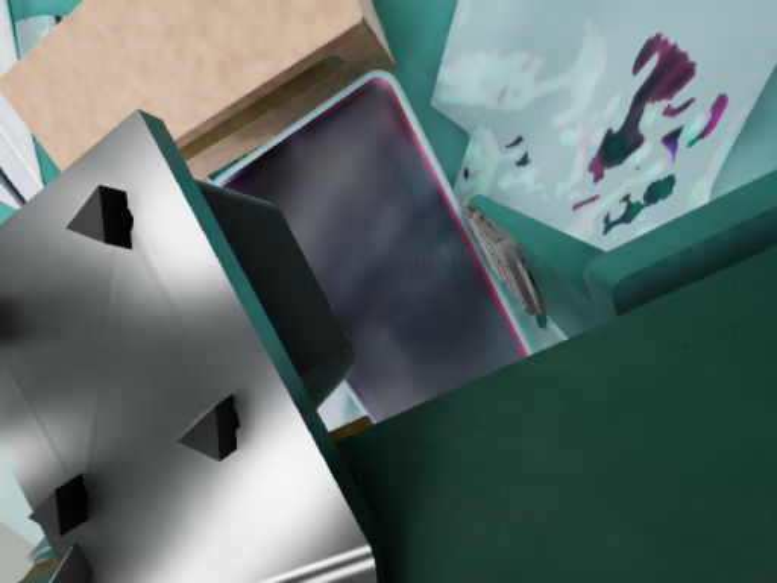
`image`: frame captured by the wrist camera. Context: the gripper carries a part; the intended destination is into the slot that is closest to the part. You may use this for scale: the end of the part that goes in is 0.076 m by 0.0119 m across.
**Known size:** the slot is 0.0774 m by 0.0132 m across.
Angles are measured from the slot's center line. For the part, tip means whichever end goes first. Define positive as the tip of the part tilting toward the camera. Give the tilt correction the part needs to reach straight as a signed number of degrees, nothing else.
5

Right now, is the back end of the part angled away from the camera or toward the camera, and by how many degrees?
Toward the camera, 5 degrees

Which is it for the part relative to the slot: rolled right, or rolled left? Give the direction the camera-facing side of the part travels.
Right

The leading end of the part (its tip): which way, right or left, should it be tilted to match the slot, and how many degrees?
Right, 5°

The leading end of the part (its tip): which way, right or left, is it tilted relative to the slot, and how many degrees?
Left, 5°

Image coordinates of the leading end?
(291, 128)

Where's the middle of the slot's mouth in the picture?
(229, 126)

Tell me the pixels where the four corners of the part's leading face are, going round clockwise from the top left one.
(206, 182), (377, 63), (379, 73), (220, 182)

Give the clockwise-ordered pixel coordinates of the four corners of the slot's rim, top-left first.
(134, 177), (320, 61), (334, 70), (163, 174)

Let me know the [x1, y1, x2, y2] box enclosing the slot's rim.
[134, 61, 334, 177]

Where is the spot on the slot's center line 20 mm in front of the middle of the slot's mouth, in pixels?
(261, 184)

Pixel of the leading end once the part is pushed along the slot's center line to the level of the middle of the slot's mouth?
(279, 103)
